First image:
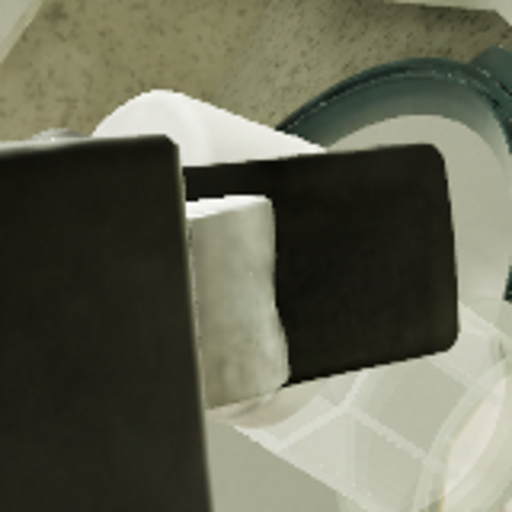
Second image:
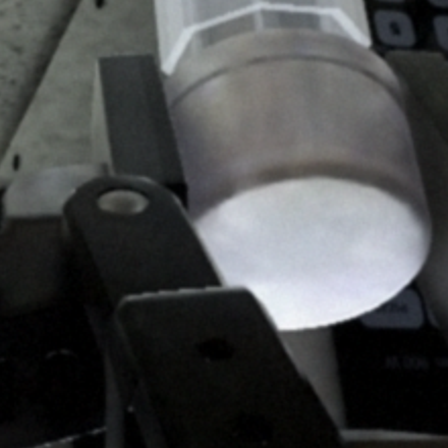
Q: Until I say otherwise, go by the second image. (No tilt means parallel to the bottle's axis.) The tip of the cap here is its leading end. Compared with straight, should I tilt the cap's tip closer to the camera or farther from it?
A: Closer to the camera.

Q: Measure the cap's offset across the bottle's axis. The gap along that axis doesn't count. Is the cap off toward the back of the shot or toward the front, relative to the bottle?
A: Toward the back

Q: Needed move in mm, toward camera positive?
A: 3 mm
